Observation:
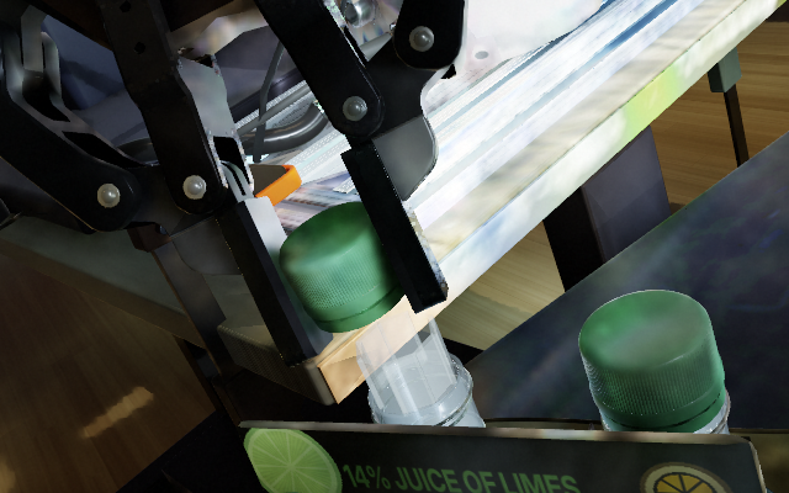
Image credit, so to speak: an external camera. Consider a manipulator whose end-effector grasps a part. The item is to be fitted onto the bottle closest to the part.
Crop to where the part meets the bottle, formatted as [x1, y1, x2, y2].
[250, 160, 510, 420]
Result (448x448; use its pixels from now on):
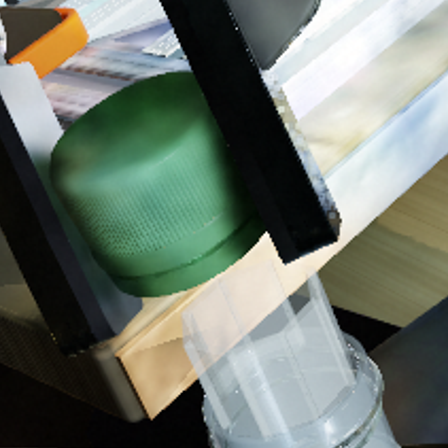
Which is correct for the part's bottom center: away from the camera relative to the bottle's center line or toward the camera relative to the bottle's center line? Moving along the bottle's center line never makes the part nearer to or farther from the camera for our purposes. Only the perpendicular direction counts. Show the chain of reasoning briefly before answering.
Bottom at (193, 234), bottle at (249, 305)
Gap along the axis ≈ 10.3 mm
Pushed straight on, it lands at (220, 294)
Its miss has a component of 22.5 px away from the camera
Scale that way ≈ 3.93 px/mm
Offset = 22.5 / 3.93 = 5.7 mm
Answer: away
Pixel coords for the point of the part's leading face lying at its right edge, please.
(275, 188)
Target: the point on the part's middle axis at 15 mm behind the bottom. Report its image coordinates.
(141, 147)
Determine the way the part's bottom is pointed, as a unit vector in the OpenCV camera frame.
[0.43, 0.77, 0.47]
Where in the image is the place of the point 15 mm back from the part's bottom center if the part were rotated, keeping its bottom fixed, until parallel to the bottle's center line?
(151, 141)
